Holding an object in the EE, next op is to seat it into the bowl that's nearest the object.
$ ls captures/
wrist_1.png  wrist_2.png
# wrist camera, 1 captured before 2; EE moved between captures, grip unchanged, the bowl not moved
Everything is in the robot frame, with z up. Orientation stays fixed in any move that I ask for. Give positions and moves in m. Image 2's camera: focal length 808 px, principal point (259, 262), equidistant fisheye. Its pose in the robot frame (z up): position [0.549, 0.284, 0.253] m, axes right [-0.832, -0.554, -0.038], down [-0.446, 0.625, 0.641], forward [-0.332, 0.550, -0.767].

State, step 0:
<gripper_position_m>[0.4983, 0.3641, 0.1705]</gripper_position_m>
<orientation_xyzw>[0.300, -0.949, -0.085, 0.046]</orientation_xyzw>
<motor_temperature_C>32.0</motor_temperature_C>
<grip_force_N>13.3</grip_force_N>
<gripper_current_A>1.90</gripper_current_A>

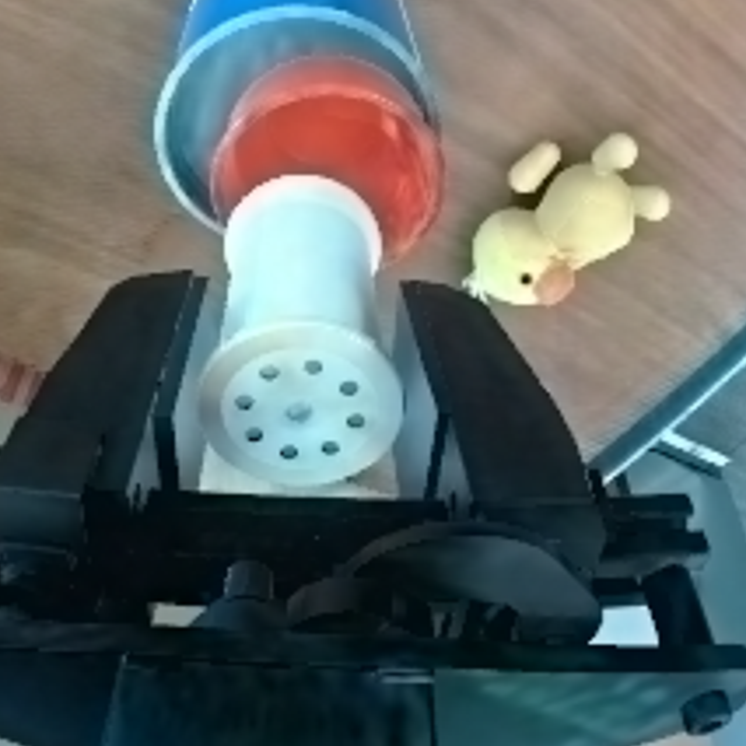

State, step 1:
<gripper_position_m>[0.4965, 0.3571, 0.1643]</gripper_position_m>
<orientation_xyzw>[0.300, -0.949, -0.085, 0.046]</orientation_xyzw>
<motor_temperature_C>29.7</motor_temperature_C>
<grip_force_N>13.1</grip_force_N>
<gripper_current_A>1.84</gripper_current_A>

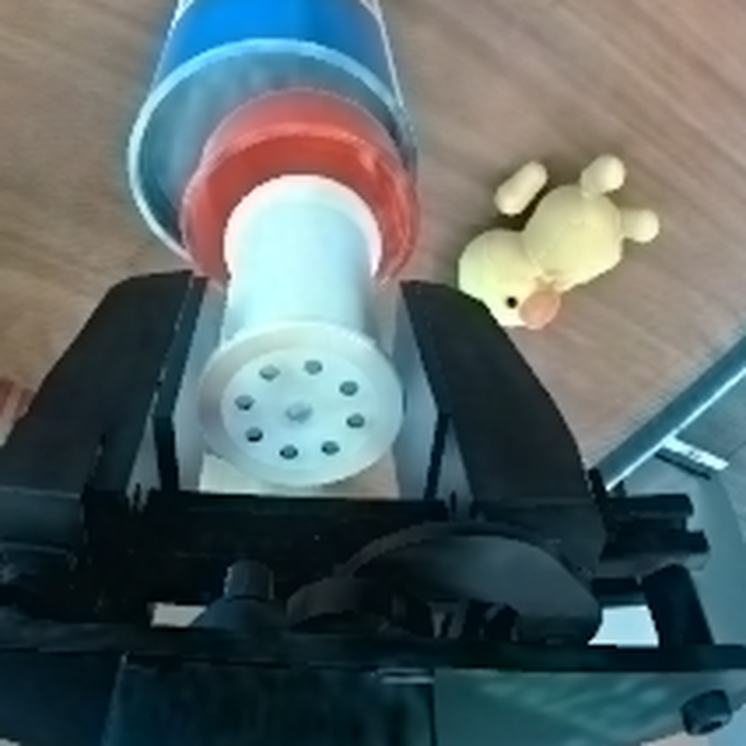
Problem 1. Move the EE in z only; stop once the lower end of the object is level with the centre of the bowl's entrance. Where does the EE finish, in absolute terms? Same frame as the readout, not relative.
[0.4965, 0.3571, 0.1589]
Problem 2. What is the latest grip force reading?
13.1 N
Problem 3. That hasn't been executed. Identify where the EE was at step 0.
[0.4983, 0.3641, 0.1705]
